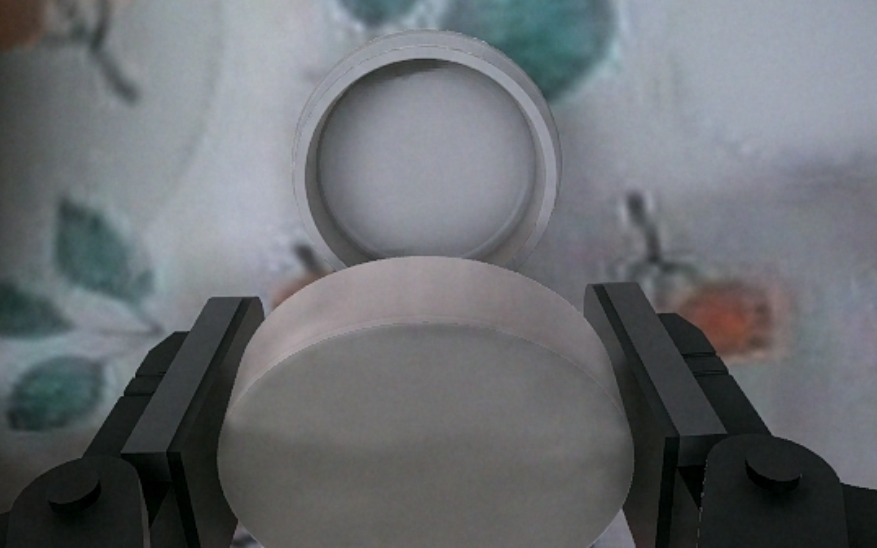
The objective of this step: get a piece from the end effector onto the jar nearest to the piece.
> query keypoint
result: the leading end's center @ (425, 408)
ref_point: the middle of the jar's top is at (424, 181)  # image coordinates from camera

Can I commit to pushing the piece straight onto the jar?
Not yet. Tilt the piece's rear end 19° toward the viewer, pivoting on its leading end. Shift the piece 0.15 cm to the left and 2.60 cm toward the viewer. Then push it straight on.

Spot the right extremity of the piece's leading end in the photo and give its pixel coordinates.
(612, 413)

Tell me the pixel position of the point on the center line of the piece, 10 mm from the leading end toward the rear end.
(425, 467)

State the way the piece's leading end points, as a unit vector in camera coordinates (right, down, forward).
[0.01, -0.54, 0.84]

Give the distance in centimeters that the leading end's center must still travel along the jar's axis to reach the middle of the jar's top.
Can't tell exactly when looking along the axis: about 1.80 to 3.20 cm. A look from the side would settle it.

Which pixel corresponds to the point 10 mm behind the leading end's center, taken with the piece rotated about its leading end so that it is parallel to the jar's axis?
(424, 446)

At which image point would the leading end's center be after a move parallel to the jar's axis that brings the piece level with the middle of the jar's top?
(427, 332)
